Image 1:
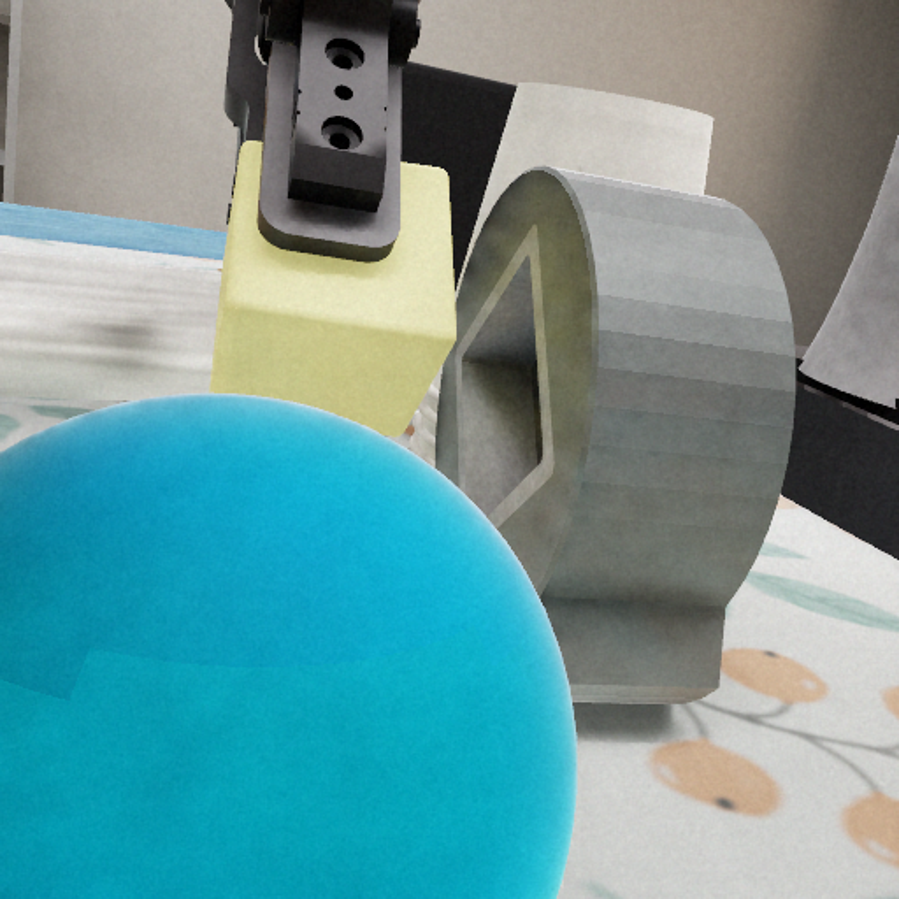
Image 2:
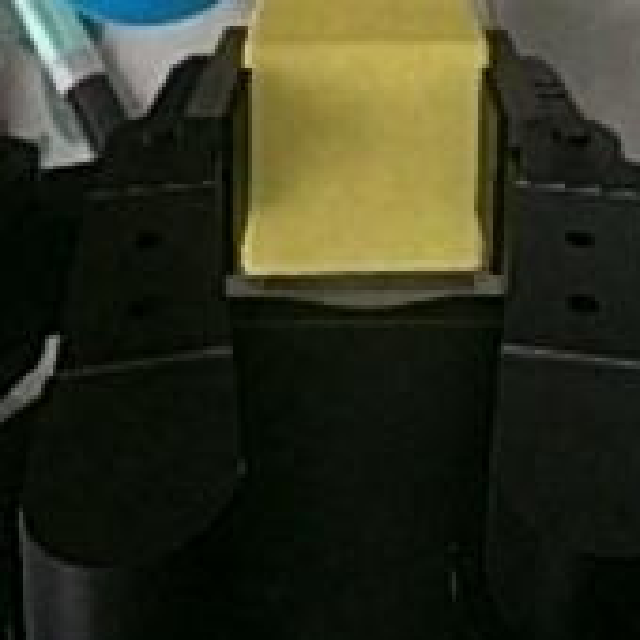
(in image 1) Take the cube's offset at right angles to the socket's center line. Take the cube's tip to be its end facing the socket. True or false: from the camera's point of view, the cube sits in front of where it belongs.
False

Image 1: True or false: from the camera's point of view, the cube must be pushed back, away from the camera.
False

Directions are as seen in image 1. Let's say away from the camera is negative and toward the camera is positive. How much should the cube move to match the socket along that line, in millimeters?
+8 mm

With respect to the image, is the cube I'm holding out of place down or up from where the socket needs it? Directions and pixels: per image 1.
up

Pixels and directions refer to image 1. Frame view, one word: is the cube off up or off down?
up
